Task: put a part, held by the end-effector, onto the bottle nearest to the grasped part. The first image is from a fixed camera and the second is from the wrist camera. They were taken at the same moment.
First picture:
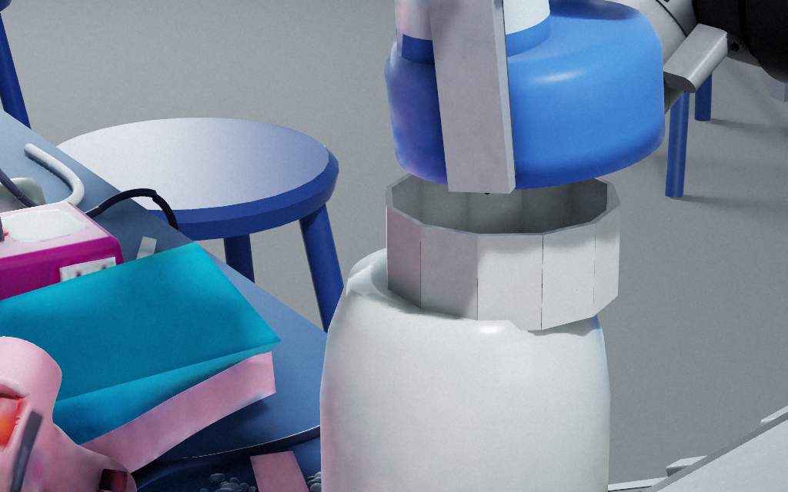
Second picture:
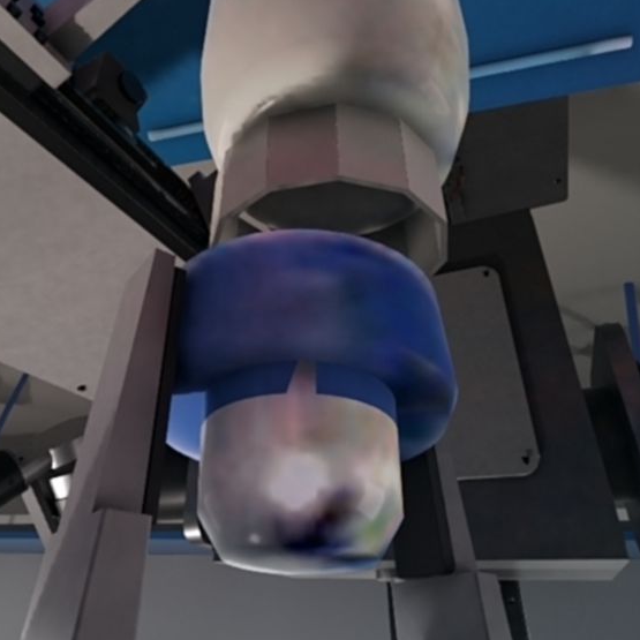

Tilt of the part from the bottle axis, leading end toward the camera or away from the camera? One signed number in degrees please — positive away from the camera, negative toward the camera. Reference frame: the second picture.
6

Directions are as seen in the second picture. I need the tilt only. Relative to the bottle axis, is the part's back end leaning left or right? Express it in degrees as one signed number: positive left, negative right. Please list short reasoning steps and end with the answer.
Leading end at (296, 322)
50 mm back along its center line: (299, 573)
If it were straight, that would be at (296, 577)
The difference has a component of 3.9 px right
At about 5.89 px/mm, that's 3.9 / 5.89 = 0.7 mm
Its back end leans asin(0.7 / 50) = 1° that way, so its leading end points left
=> -1

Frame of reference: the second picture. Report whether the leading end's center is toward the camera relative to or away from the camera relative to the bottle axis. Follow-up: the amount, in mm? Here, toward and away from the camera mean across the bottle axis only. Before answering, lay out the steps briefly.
The second picture: leading end at (296, 322), bottle at (326, 258)
The first picture: leading end at (529, 140), bottle at (501, 195)
Let g be the gap along the axis, d the offset away from the second picture's camera, and s the offset to the right in the second picture
s ≈ -6.9 mm
In the second picture it looks 14.0 mm out along the axis: 0.82 g + 0.57 d + 0.02 s = 14.0
In the first picture it looks 6.2 mm across the axis (right is positive): 0.92 d - 0.39 s = 6.2
Solving: g = 14.6 mm, d = 3.8 mm
=> Away, 3.8 mm
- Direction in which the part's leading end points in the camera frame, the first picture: [0.11, 0.92, 0.37]
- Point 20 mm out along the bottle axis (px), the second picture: (329, 336)
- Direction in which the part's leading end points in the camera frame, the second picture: [0.03, -0.80, 0.60]
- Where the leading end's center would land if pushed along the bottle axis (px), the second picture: (297, 267)
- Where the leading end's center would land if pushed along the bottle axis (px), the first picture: (528, 202)

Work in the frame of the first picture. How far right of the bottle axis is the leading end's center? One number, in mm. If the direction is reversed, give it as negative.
6.2

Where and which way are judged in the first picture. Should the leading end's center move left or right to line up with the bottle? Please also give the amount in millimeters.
Left, 6.2 mm
